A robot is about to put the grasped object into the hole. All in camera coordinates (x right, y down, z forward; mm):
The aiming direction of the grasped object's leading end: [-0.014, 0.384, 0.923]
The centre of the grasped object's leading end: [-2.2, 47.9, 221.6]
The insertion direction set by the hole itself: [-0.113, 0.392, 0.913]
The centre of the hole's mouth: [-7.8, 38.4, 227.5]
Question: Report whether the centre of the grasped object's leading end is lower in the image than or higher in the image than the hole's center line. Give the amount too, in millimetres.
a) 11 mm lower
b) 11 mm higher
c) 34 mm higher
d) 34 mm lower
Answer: a
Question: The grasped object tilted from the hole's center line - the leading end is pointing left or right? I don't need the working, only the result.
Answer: Right
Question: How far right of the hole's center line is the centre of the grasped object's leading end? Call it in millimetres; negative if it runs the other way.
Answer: 5
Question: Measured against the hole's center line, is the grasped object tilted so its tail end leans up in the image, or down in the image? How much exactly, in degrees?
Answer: 1° down
